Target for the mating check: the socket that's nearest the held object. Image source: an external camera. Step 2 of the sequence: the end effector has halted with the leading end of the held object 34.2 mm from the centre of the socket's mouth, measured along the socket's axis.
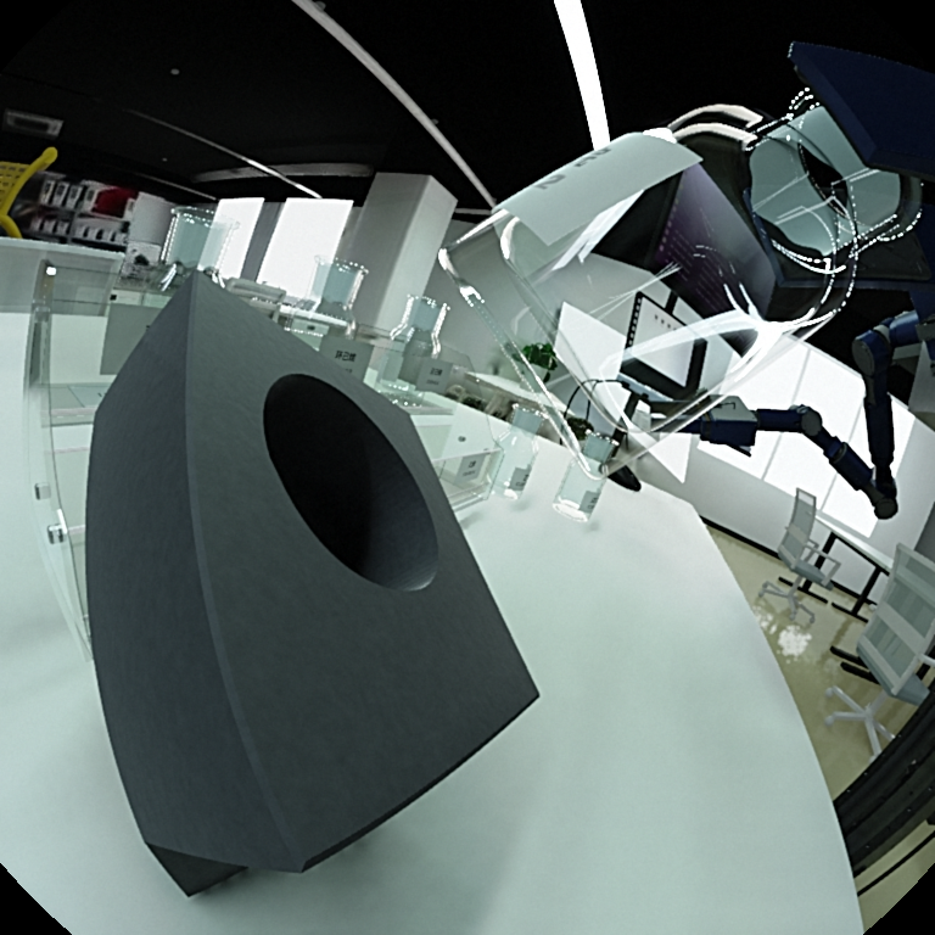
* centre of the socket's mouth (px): (362, 475)
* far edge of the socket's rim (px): (397, 450)
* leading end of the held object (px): (515, 367)
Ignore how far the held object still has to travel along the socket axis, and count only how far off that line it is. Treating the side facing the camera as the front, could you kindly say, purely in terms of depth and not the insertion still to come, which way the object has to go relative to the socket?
Toward the back
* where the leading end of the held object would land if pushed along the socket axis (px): (350, 481)
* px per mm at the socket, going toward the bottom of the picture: 5.3
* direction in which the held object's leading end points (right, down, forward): [-0.82, 0.53, 0.23]
